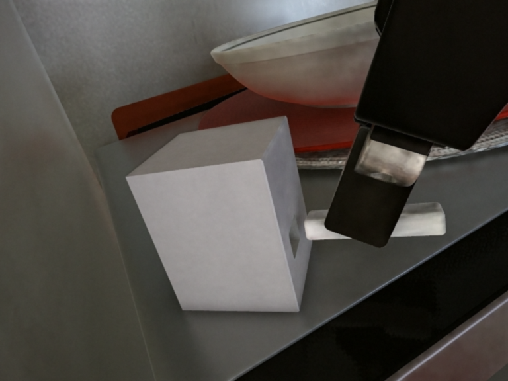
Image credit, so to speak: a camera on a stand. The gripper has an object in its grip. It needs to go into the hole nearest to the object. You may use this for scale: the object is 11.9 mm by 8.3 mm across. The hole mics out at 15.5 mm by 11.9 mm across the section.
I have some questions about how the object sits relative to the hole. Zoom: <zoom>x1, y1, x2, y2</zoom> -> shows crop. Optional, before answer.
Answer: <zoom>270, 130, 460, 320</zoom>
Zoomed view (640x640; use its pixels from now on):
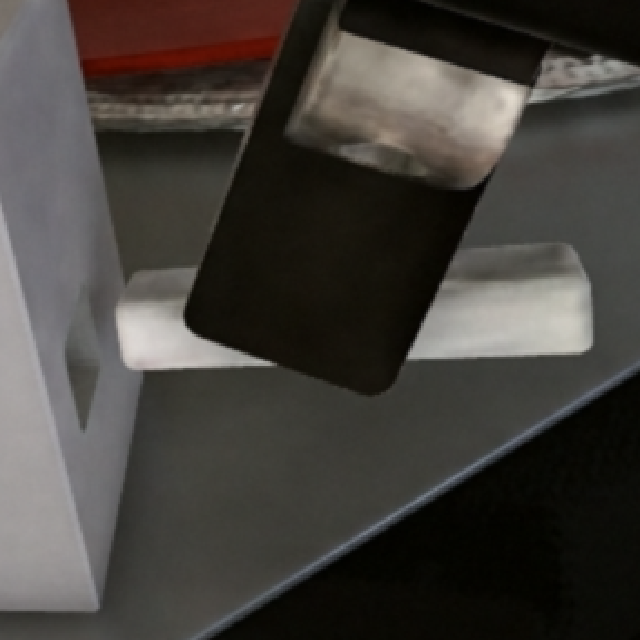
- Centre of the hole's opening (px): (83, 356)
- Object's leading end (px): (125, 319)
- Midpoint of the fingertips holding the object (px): (292, 316)
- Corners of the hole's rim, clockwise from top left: (84, 278), (102, 360), (83, 439), (62, 352)
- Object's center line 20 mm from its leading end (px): (304, 310)
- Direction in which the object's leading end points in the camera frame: [-0.93, 0.09, 0.35]
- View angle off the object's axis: 77°
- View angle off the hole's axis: 77°
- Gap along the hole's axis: 5.1 mm
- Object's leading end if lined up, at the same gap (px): (127, 354)
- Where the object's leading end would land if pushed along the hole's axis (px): (82, 322)
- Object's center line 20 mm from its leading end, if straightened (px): (304, 308)
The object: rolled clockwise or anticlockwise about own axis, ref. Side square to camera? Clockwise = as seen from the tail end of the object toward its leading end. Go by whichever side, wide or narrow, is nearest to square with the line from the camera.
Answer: Anticlockwise
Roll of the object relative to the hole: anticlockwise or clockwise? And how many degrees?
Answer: 10° clockwise
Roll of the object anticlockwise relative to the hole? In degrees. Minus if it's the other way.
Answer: -10
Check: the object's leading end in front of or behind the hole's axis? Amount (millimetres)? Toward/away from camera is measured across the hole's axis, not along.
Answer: 0.8 mm behind
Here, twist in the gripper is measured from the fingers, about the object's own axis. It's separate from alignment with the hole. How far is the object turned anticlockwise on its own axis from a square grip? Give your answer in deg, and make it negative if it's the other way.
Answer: -2
